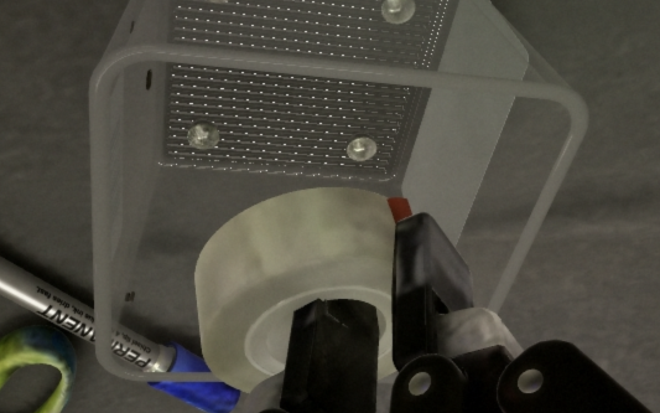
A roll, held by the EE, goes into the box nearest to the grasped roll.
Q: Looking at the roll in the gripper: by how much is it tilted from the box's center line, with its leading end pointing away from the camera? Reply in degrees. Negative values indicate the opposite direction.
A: -6
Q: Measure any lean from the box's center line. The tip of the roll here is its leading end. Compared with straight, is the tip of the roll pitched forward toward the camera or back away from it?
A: The tip is pitched forward toward the camera.
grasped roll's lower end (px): [315, 263]
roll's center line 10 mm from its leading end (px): [323, 298]
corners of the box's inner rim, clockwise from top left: [107, 56], [586, 103], [457, 377], [109, 374]
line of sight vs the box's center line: 46°
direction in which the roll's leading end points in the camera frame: [-0.20, -0.75, 0.63]
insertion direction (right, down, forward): [-0.14, -0.69, 0.71]
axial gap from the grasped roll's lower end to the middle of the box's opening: 2.9 mm
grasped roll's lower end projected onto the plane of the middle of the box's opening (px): [314, 254]
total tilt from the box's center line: 7°
